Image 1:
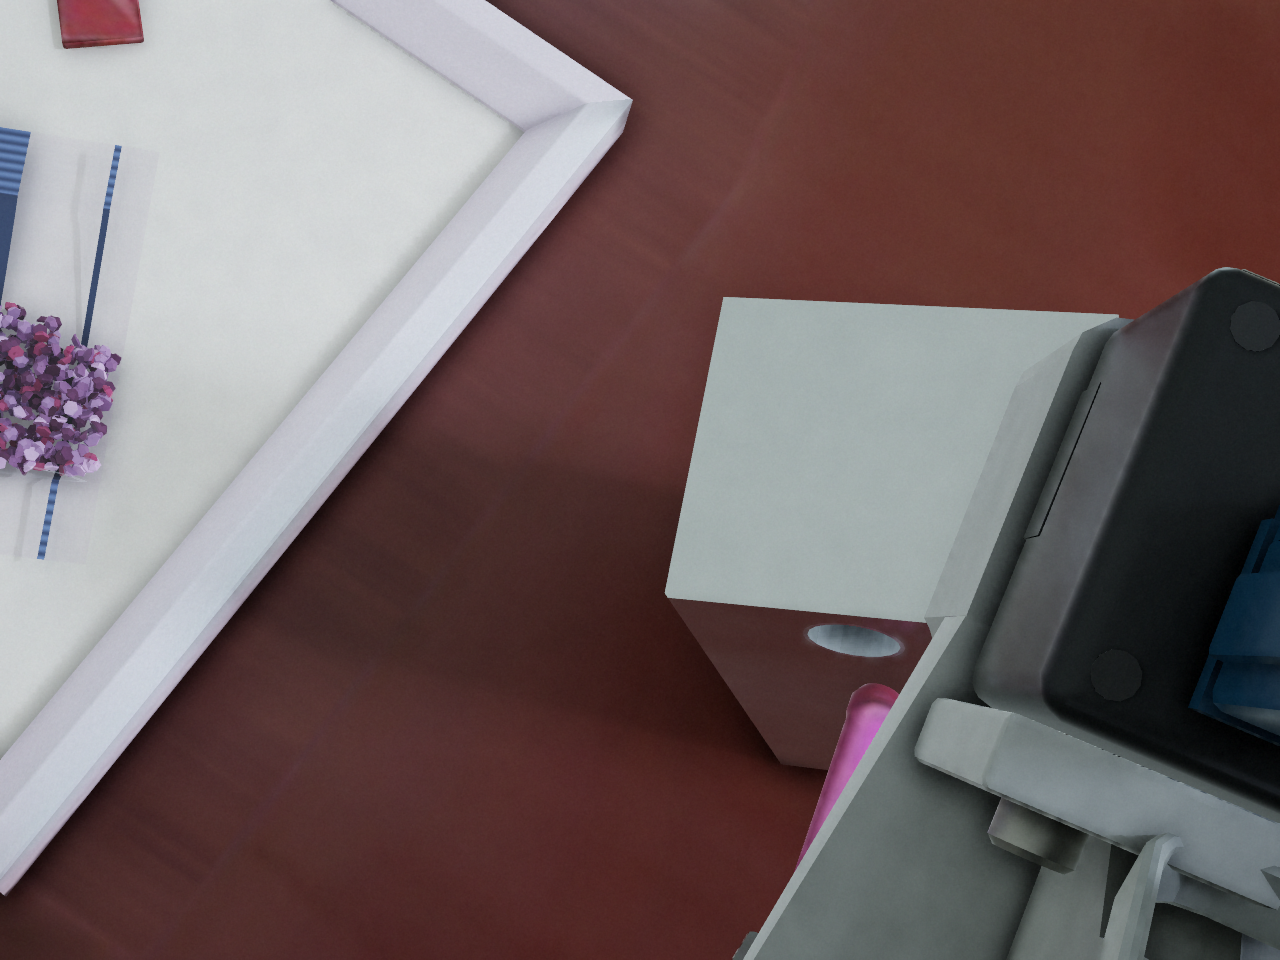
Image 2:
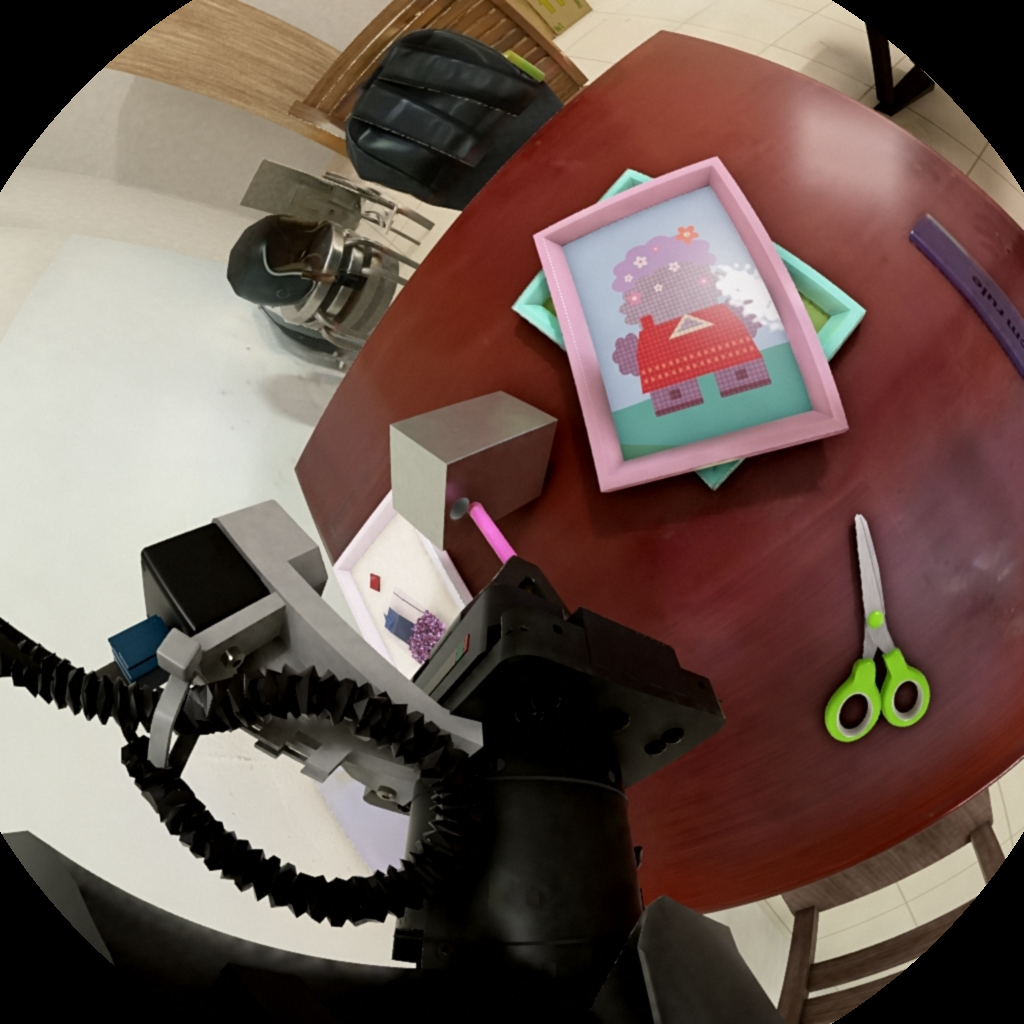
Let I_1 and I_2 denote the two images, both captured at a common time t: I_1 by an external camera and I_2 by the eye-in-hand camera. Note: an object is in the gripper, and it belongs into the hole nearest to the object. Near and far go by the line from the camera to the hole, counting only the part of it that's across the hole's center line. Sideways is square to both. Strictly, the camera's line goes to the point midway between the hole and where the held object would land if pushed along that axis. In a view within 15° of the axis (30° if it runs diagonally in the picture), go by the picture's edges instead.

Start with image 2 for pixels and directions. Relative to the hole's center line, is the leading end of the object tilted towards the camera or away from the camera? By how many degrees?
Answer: Away, 6°

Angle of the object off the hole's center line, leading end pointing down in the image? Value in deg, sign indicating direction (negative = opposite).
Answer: -15

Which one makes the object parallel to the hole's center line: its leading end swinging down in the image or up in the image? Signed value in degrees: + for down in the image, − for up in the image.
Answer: 15

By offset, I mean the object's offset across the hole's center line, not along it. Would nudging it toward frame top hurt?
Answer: Yes

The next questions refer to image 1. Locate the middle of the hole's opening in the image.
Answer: x=853, y=640

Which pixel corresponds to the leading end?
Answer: x=880, y=695

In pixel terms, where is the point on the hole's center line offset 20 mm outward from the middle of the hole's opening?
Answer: x=831, y=779

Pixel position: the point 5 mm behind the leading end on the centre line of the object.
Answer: x=871, y=725

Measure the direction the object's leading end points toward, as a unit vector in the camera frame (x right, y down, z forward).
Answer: [0.34, -0.76, 0.55]

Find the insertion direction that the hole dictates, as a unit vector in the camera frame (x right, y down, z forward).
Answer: [0.19, -0.91, 0.37]

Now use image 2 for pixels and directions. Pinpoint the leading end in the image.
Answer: x=473, y=506

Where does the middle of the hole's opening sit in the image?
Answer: x=459, y=508

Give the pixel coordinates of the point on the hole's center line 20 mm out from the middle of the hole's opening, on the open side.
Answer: x=486, y=529

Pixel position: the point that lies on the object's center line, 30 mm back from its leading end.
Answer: x=502, y=548

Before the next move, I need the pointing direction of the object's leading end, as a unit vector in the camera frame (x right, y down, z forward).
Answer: [-0.51, -0.66, 0.55]

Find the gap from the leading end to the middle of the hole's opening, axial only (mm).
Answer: 6.6 mm

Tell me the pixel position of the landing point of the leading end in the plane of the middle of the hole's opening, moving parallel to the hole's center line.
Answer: x=464, y=500

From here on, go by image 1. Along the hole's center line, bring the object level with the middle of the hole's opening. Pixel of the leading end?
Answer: x=887, y=650

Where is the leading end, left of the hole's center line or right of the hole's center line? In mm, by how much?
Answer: Right, 4.9 mm

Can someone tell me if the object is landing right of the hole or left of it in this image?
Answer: It's landing right of it.

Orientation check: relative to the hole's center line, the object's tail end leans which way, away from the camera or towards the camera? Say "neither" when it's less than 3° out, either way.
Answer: Towards
